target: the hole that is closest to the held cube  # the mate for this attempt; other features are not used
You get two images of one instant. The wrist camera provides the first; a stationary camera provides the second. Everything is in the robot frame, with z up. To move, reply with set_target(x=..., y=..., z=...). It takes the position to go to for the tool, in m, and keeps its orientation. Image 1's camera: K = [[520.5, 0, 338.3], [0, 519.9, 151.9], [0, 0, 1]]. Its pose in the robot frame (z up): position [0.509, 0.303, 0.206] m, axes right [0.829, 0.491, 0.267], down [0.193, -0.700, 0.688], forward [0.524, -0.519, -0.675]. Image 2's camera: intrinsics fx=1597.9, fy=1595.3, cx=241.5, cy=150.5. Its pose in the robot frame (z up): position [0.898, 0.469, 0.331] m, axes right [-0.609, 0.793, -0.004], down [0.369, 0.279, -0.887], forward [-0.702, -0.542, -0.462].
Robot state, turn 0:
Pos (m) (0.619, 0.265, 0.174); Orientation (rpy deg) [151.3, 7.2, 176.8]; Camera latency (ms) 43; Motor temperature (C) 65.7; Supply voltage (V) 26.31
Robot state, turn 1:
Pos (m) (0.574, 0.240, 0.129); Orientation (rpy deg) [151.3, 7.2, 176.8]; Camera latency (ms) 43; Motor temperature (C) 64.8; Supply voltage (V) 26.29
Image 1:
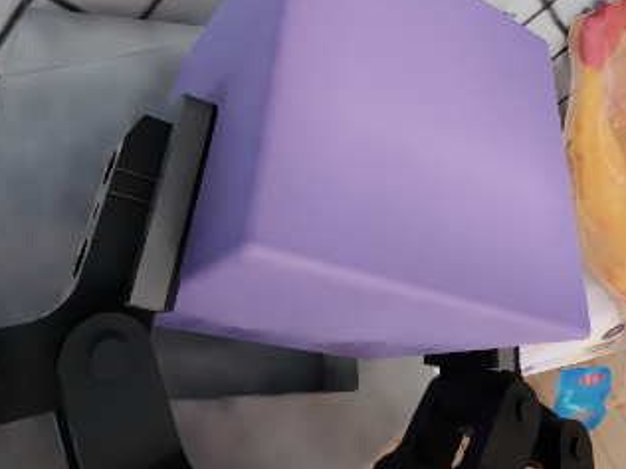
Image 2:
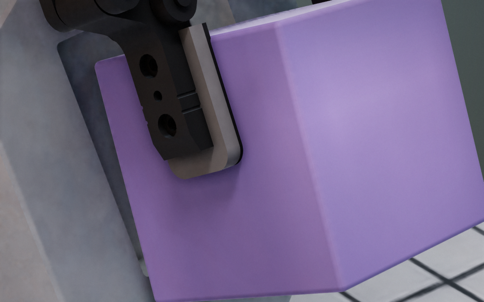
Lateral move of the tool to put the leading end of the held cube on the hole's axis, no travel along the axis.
set_target(x=0.571, y=0.235, z=0.140)
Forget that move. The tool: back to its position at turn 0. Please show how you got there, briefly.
Now at (0.574, 0.240, 0.129)
Move by (0.045, 0.025, 0.045)
x: 0.574 + 0.045 = 0.619
y: 0.240 + 0.025 = 0.265
z: 0.129 + 0.045 = 0.174
Answer: set_target(x=0.619, y=0.265, z=0.174)
